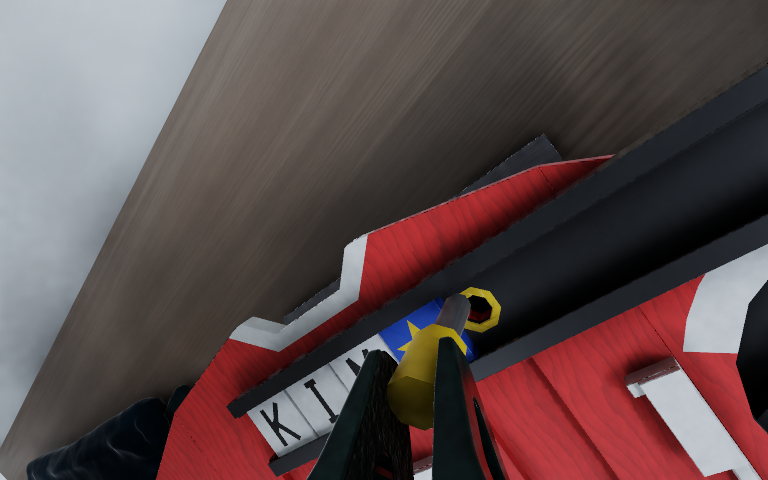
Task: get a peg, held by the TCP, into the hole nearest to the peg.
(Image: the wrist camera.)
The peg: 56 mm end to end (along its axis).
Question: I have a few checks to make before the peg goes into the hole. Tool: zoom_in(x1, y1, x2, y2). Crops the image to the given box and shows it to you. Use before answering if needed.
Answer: zoom_in(390, 230, 520, 360)
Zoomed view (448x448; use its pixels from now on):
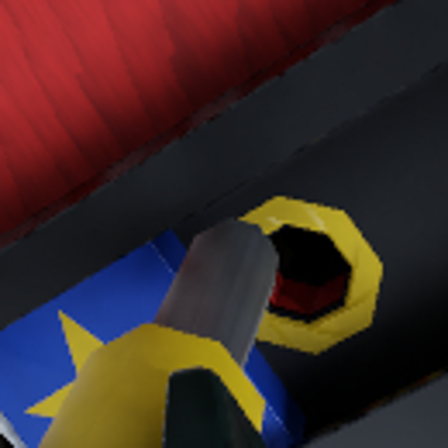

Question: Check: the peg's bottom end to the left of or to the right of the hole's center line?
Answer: left

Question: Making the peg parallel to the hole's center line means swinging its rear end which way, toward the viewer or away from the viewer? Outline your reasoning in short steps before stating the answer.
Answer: If it were straight, the peg would be seen about 24° from end-on
It's seen about 31° from end-on
Its rear end leans 31 - 24 = 7° away from the viewer, so its leading end points toward the viewer
Final answer: toward

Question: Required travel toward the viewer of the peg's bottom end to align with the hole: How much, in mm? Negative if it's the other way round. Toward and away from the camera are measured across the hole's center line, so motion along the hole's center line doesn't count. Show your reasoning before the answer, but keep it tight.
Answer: Leading end at (240, 248), hole at (297, 275)
Gap along the axis ≈ 11.2 mm
Pushed straight in, it lands at (257, 212)
Its miss has a component of 42.5 px toward the viewer
Scale that way ≈ 8.03 px/mm
Offset = 42.5 / 8.03 = 5.3 mm
Final answer: -5.3
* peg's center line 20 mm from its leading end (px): (197, 346)
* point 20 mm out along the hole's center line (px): (269, 352)
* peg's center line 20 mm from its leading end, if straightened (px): (202, 327)
